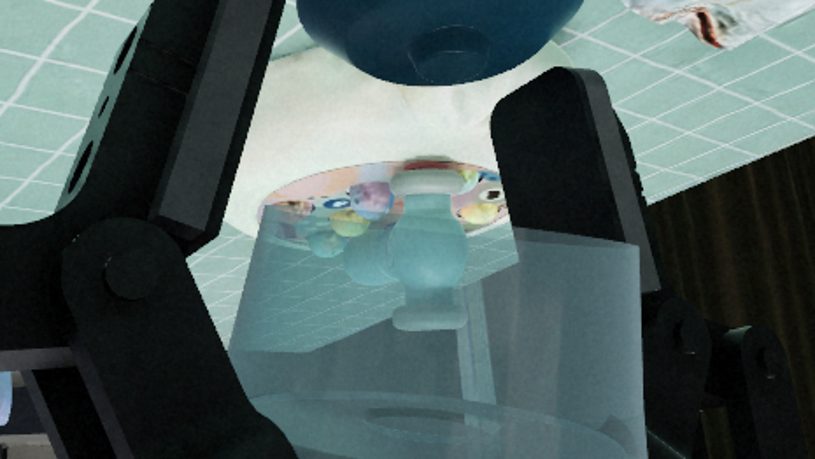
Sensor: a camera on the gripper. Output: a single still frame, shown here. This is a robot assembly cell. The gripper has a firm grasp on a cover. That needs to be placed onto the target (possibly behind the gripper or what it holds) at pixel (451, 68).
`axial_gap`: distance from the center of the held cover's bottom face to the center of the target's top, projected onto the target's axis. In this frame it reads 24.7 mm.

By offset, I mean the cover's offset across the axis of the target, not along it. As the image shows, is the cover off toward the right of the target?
No
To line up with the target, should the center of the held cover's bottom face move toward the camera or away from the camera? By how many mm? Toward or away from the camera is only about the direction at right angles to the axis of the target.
away, 3.5 mm
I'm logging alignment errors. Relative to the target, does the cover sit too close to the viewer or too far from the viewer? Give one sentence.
It sits too close to the viewer.
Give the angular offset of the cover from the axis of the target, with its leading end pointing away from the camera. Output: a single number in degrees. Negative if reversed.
-15
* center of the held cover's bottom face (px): (452,227)
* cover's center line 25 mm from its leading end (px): (429,424)
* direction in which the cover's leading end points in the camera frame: [0.11, -0.99, 0.11]
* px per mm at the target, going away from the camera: 3.2
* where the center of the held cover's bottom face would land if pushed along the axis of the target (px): (434,58)
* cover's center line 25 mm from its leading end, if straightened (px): (473,427)
